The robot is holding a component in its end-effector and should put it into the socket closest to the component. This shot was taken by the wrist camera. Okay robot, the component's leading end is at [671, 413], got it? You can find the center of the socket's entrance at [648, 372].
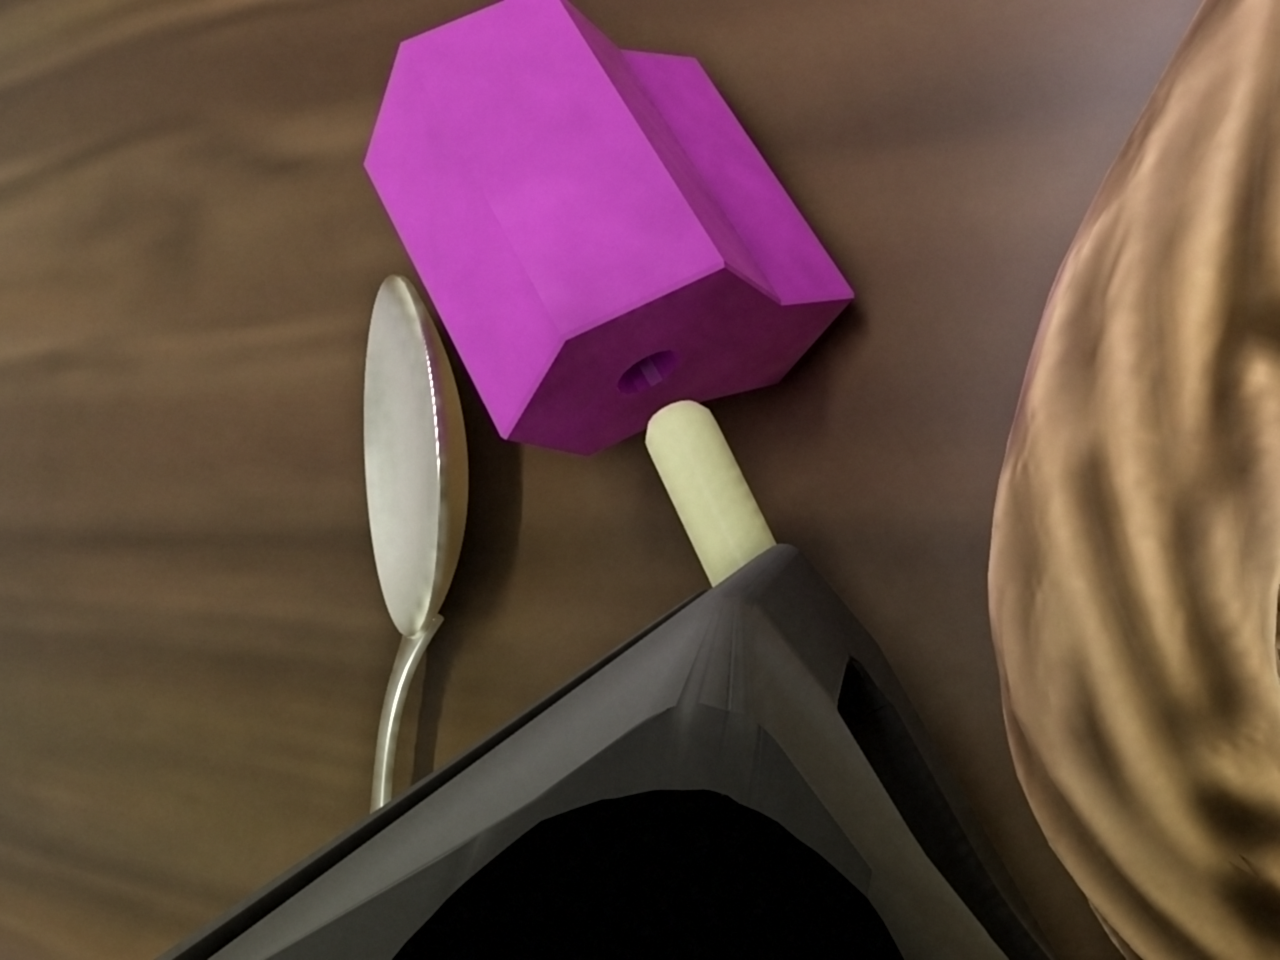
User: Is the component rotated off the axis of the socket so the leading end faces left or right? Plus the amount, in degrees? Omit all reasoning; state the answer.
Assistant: 4 degrees right
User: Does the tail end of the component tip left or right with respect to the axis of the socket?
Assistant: Left
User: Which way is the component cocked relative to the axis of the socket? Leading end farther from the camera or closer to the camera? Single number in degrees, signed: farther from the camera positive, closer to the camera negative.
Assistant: 6
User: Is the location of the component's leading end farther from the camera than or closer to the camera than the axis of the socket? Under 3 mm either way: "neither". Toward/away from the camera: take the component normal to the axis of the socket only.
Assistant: Closer
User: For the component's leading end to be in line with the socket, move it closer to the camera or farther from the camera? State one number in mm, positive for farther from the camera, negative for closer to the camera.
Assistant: 9
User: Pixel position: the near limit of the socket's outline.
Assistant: [641, 359]
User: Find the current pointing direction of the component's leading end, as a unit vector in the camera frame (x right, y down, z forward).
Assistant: [-0.37, -0.83, 0.41]
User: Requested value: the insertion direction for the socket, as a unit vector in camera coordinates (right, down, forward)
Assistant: [-0.46, -0.83, 0.32]
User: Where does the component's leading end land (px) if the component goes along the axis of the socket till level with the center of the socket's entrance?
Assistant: [630, 341]
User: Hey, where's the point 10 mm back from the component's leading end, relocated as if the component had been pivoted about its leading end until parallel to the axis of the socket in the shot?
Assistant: [718, 496]
